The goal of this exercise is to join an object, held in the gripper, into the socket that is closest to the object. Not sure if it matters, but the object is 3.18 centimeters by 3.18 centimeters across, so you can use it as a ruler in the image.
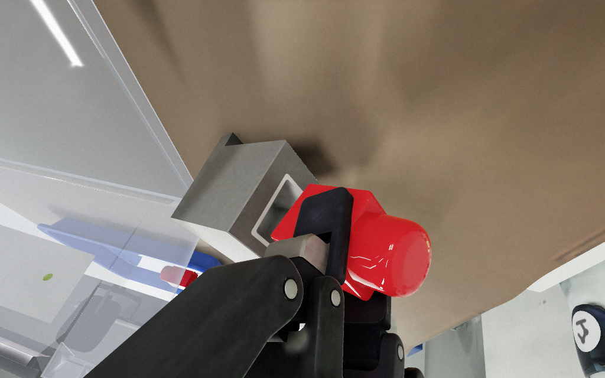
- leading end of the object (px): (309, 228)
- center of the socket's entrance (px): (289, 221)
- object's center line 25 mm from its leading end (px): (346, 240)
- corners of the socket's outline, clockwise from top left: (287, 178), (317, 213), (292, 262), (255, 231)
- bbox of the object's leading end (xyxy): [269, 182, 342, 273]
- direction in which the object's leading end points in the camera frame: [-0.60, -0.09, 0.80]
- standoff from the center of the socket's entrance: 18 mm
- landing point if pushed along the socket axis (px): (284, 223)
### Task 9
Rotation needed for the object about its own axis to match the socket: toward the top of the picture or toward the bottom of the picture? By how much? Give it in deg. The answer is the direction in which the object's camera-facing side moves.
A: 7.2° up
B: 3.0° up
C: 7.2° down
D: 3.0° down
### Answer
D
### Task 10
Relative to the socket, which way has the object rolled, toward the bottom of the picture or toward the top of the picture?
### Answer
up
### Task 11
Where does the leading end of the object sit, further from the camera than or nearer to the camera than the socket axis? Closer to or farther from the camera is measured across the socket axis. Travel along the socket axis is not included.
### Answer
nearer
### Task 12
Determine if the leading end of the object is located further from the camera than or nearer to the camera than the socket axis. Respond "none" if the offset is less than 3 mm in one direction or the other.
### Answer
nearer
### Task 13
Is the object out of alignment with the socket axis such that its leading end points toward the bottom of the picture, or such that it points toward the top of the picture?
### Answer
up
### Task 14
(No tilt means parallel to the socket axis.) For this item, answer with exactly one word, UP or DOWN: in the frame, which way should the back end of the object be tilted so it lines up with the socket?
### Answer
UP
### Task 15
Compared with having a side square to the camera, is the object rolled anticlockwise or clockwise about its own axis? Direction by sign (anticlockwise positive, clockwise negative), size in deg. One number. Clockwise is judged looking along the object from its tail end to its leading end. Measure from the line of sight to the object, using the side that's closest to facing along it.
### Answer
-22.7
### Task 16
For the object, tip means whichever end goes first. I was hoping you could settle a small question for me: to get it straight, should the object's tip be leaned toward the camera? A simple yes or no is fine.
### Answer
Yes
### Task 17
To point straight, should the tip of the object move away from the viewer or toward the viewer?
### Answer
toward
